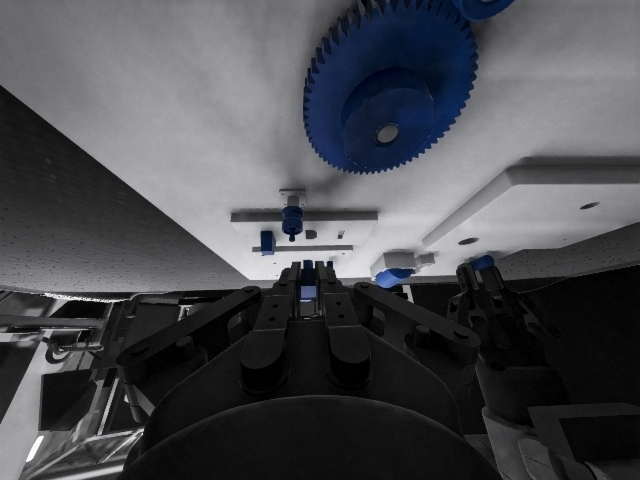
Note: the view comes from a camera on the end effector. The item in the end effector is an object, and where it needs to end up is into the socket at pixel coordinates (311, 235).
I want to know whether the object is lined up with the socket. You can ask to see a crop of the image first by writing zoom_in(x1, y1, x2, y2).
zoom_in(250, 200, 360, 310)
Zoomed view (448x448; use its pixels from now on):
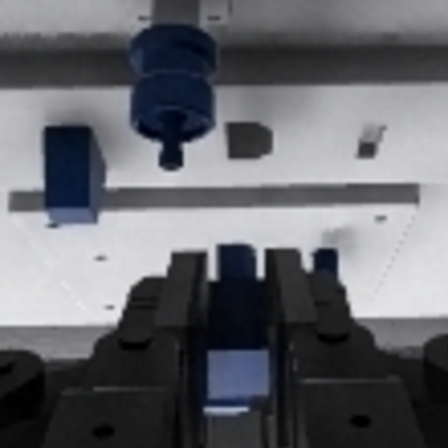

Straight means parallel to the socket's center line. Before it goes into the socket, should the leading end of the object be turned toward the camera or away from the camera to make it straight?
toward

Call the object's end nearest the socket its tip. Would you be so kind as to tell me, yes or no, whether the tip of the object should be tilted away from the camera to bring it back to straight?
No

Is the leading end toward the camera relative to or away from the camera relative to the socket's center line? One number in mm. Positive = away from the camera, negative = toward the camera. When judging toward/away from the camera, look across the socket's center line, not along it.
+10
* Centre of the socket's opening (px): (248, 142)
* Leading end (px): (236, 264)
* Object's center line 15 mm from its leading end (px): (238, 325)
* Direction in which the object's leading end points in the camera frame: [-0.06, -0.77, 0.64]
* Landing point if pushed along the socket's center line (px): (236, 161)
